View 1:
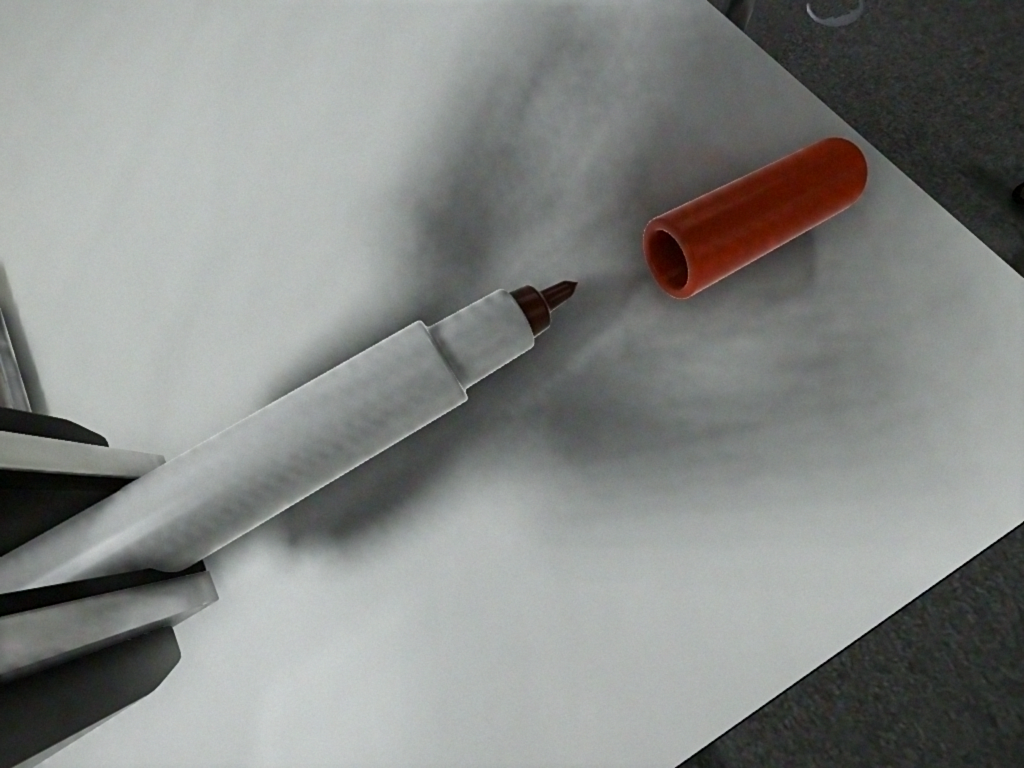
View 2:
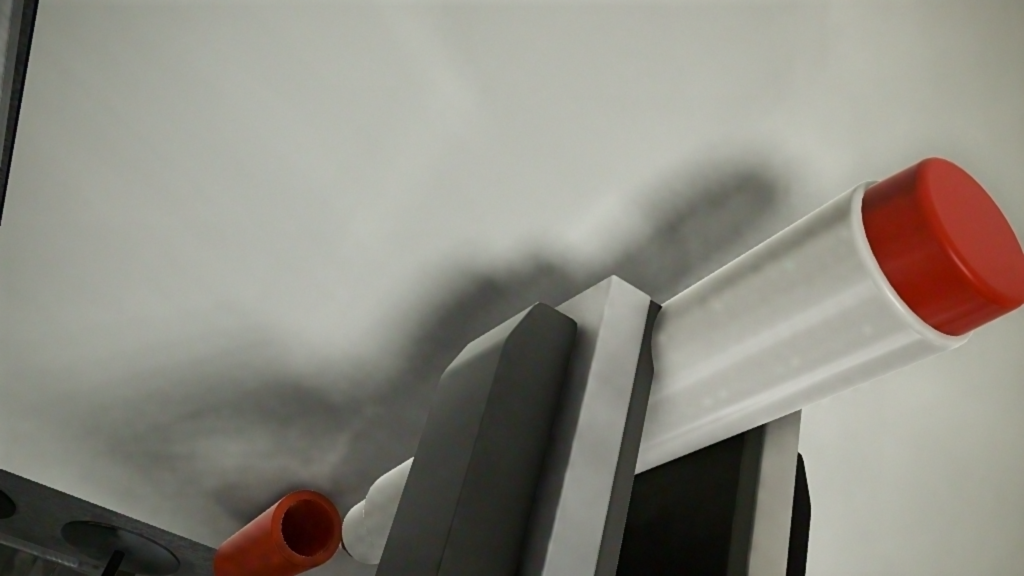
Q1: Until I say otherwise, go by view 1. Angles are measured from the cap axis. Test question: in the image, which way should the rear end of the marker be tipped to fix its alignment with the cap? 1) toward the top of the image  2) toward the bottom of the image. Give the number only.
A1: 1
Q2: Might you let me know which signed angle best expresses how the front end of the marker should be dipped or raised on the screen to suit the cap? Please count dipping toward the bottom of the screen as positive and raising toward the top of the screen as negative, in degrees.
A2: +3°
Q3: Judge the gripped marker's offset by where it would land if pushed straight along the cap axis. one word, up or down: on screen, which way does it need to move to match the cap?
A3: down
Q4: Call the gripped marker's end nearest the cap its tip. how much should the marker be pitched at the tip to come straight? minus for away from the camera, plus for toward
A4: +6°
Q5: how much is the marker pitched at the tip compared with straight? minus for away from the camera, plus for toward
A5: -6°
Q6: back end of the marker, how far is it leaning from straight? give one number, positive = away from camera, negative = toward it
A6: -6°
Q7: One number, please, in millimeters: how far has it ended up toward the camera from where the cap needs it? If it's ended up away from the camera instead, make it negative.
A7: +7.8 mm
